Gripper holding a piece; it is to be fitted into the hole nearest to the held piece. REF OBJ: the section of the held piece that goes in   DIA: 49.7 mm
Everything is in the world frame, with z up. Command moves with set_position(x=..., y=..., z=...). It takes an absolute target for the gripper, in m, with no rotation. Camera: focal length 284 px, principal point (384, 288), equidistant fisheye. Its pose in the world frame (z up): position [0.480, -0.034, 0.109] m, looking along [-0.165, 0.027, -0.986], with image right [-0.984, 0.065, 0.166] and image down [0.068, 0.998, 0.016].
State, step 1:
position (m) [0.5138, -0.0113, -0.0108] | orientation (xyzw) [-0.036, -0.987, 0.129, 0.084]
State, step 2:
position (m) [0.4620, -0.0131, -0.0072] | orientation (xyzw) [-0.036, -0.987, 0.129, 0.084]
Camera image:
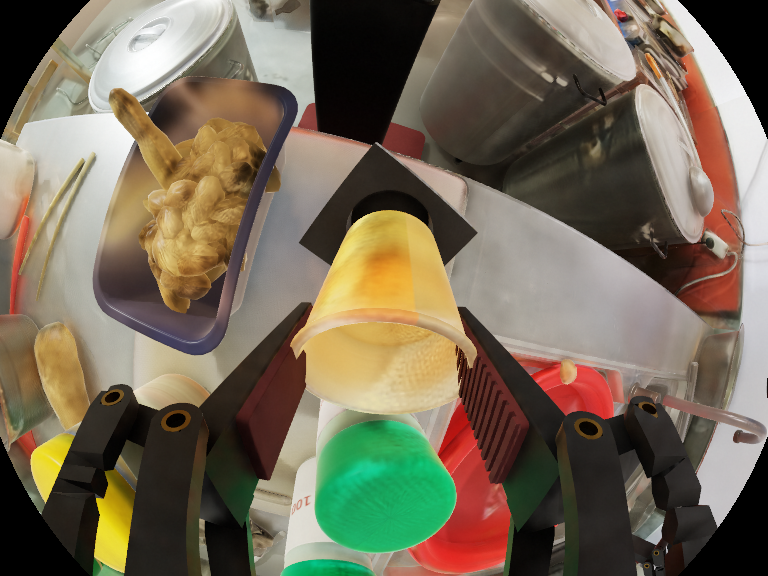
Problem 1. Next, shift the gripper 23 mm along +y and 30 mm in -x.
set_position(x=0.4320, y=0.0099, z=-0.0072)

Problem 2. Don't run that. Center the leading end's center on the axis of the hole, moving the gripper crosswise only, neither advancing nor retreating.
set_position(x=0.4623, y=-0.0086, z=-0.0098)

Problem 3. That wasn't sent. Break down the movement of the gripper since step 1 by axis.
[-0.0518, -0.0018, 0.0036]
